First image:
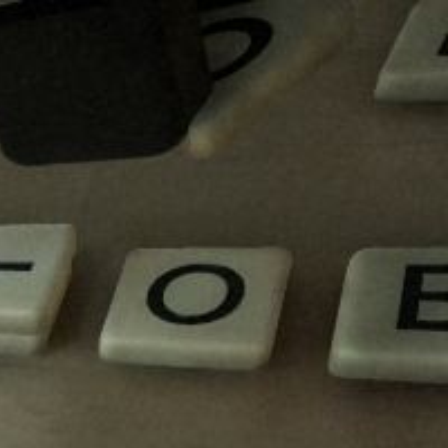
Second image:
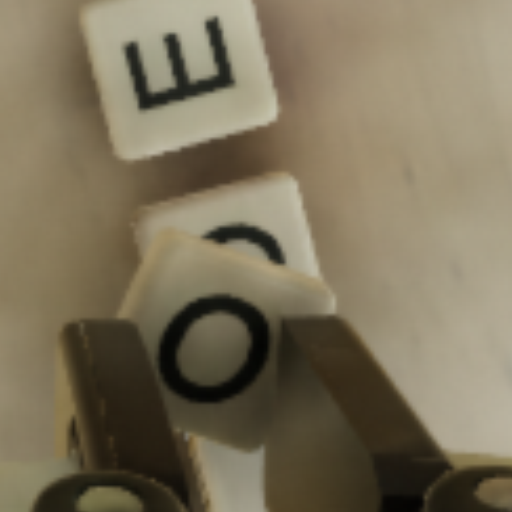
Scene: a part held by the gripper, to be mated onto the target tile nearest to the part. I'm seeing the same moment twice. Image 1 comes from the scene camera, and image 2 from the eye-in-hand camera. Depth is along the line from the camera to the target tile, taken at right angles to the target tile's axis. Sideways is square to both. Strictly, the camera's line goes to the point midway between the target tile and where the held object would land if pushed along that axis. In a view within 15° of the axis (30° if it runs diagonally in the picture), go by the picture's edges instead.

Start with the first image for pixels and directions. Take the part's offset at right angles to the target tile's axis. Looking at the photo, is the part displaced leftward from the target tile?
Yes

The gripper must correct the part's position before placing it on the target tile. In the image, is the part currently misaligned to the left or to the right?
To the left

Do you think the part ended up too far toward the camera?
No

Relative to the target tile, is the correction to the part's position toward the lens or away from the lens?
Toward the lens

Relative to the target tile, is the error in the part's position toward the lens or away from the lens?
Away from the lens

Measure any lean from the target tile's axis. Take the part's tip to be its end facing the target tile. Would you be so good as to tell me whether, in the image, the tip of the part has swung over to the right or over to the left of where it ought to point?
It has swung 16° over to the right.

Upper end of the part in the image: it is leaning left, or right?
left

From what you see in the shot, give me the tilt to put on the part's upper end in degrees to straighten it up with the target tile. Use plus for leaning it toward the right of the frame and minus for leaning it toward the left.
16°
